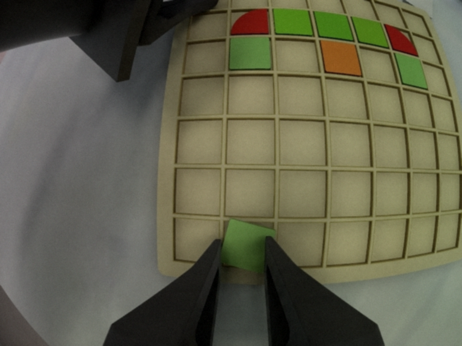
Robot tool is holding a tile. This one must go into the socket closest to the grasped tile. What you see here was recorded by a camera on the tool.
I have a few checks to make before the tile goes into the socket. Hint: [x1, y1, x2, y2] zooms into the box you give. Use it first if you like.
[190, 190, 300, 300]
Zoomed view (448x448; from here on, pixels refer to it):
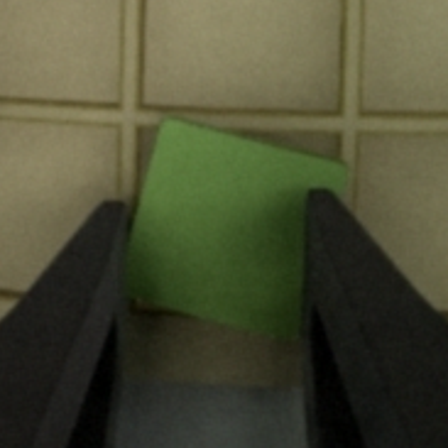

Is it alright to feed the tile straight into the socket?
Not yet. Twist the tile 13.4 degrees anticlockwise, as seen from its tail end. Then slide it straight in.

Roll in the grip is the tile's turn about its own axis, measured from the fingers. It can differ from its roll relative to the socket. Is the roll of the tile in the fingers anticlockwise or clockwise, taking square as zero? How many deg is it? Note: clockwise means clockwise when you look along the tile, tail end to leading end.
clockwise, 14.2 degrees

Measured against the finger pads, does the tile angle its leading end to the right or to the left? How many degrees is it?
right, 3.8 degrees
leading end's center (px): (232, 225)
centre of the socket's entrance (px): (235, 226)
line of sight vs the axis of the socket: 14.9 degrees
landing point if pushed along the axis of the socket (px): (232, 224)
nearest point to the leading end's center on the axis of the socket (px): (234, 228)
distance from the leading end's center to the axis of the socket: 0.4 mm
